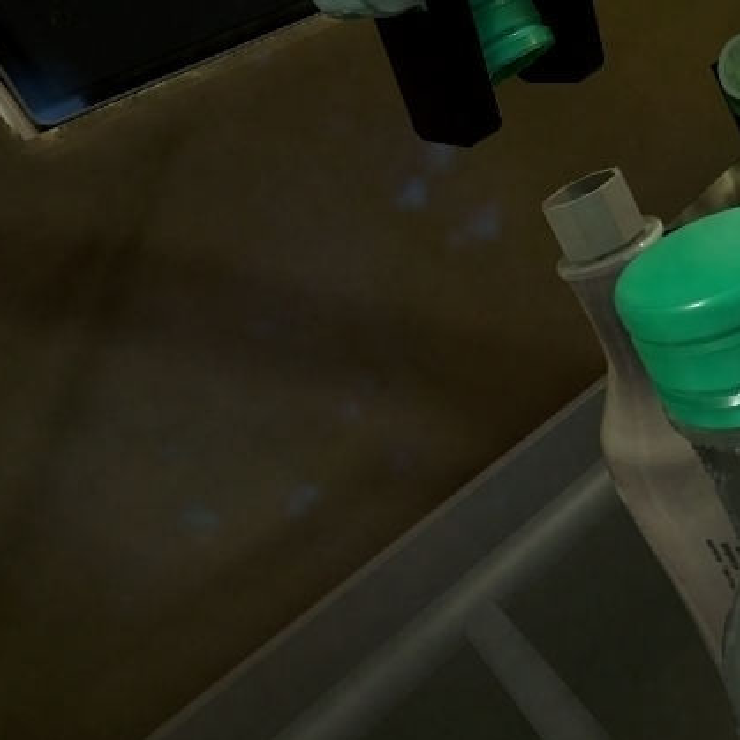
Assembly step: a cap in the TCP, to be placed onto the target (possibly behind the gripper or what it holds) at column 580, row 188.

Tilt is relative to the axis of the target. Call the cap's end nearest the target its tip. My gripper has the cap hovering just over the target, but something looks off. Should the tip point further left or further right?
Further left.
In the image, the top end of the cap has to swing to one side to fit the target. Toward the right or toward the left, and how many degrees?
Toward the right, 5°
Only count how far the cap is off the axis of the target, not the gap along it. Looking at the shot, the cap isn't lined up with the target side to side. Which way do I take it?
Right
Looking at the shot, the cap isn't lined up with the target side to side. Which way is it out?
Left
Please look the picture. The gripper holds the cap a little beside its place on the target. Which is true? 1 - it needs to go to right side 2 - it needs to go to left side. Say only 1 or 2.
1
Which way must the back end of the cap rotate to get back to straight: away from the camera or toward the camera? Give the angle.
Toward the camera, 8°
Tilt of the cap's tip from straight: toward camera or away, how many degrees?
Toward, 8°
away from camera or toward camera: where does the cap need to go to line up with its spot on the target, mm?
away from camera, 6.8 mm
